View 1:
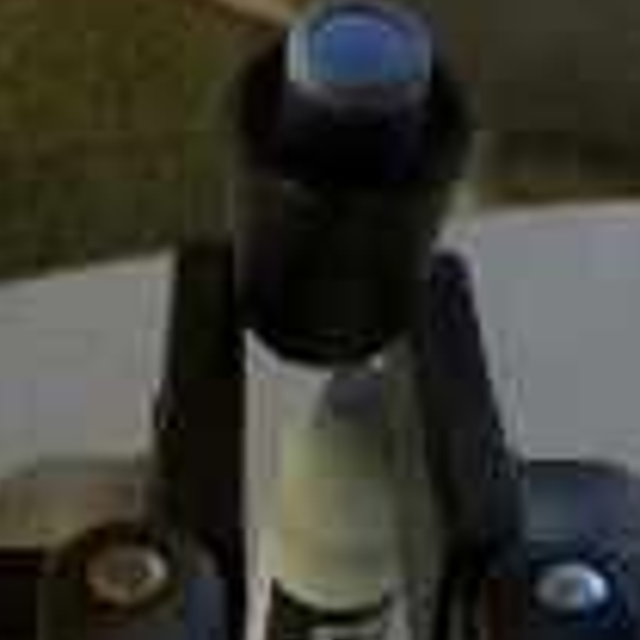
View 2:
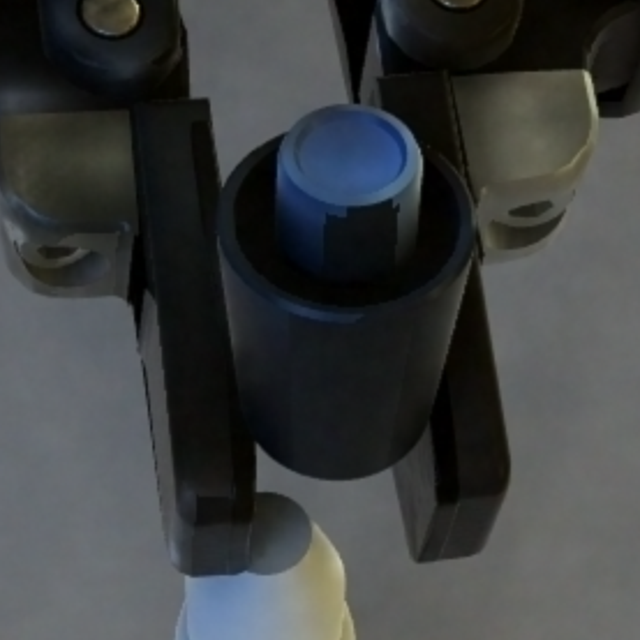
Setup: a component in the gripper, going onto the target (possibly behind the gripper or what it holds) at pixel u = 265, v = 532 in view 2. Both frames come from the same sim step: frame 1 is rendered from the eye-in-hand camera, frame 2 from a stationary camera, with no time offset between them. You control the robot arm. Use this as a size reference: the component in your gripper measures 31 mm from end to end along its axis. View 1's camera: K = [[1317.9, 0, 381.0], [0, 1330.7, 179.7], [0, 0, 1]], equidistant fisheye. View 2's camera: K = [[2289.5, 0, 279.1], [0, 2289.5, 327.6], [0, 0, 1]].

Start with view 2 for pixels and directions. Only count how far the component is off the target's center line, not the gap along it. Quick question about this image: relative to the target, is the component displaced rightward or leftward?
It's displaced rightward.

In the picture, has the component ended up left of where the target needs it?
No

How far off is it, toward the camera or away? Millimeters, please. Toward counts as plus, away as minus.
-4 mm

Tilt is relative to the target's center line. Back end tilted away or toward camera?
away

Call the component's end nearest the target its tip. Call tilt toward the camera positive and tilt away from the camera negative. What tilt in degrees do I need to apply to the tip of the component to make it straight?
-6°
